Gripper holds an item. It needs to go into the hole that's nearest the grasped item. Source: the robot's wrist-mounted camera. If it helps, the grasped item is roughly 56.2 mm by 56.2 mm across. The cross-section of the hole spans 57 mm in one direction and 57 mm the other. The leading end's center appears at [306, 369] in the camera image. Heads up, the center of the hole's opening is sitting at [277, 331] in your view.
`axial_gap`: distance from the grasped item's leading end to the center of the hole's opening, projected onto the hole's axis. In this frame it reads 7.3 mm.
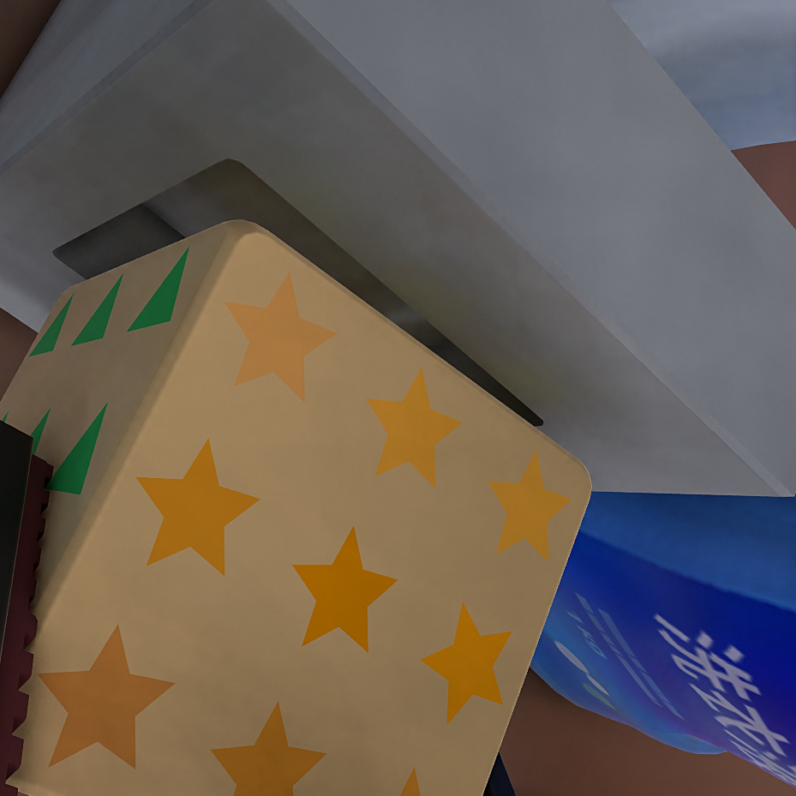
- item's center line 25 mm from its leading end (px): [227, 538]
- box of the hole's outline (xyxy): [48, 154, 549, 436]
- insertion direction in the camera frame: [0.42, -0.85, 0.32]
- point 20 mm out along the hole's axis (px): [218, 449]
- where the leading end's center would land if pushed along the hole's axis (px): [328, 323]

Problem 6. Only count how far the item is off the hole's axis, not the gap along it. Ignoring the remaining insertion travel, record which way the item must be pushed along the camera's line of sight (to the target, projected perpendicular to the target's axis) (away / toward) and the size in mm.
Away, 10 mm

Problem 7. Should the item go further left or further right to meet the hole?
left

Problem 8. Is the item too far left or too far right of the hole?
right

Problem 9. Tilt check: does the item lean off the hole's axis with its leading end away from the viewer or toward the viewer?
toward

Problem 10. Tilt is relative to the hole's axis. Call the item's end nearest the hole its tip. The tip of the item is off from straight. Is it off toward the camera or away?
toward

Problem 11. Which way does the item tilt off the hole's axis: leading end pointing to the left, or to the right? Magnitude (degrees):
1° left

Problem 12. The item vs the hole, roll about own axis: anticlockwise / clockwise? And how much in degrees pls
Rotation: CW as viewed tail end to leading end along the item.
2° anticlockwise

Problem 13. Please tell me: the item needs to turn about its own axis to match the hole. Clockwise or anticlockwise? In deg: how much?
2° clockwise
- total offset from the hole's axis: 12 mm
